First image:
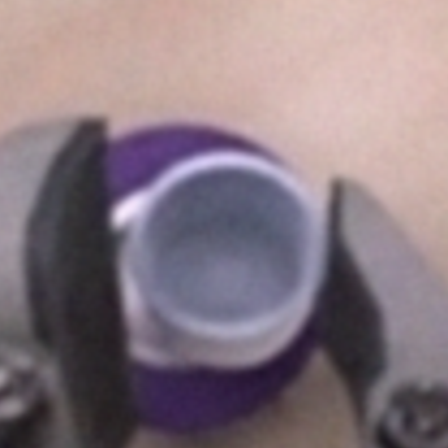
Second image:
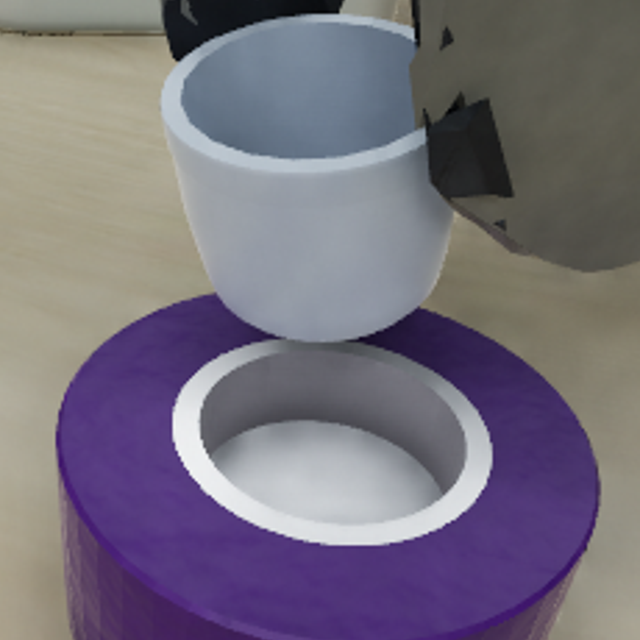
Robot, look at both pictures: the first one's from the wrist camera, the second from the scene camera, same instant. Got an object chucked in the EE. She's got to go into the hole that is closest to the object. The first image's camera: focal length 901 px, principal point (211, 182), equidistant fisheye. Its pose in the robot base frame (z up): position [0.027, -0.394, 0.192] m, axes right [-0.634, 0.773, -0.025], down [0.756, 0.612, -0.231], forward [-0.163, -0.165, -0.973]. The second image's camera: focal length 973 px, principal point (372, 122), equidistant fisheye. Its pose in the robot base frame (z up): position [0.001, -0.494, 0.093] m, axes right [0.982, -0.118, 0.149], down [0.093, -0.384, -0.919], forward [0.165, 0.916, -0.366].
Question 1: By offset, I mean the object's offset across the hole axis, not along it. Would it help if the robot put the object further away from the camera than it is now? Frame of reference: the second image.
No

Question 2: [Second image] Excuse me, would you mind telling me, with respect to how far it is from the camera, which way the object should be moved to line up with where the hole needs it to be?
Nearer the camera

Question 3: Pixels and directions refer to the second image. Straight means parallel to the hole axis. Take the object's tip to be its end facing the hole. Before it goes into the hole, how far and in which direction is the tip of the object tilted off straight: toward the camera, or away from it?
11.5° away from the camera

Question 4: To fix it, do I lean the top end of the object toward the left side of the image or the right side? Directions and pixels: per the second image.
Right side

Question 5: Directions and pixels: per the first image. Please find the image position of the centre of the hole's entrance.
(178, 274)

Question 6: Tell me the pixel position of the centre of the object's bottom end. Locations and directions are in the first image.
(229, 297)

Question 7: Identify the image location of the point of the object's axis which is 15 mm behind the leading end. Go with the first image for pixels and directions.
(228, 262)

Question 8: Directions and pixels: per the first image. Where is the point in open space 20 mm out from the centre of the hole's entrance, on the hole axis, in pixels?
(170, 258)

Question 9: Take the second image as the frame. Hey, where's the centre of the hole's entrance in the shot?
(334, 429)

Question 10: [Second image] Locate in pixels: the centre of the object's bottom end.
(326, 265)

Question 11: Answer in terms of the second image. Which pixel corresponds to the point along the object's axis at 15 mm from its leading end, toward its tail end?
(318, 150)

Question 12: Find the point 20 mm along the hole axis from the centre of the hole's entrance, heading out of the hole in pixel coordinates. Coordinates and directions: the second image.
(361, 268)

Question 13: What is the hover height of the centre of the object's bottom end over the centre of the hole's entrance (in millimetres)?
13.6

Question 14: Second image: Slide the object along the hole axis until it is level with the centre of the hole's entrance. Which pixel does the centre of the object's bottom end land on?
(311, 366)

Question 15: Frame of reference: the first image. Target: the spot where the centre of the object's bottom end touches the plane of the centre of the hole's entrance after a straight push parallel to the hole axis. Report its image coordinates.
(230, 305)

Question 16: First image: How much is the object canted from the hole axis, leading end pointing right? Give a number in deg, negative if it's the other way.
0.5
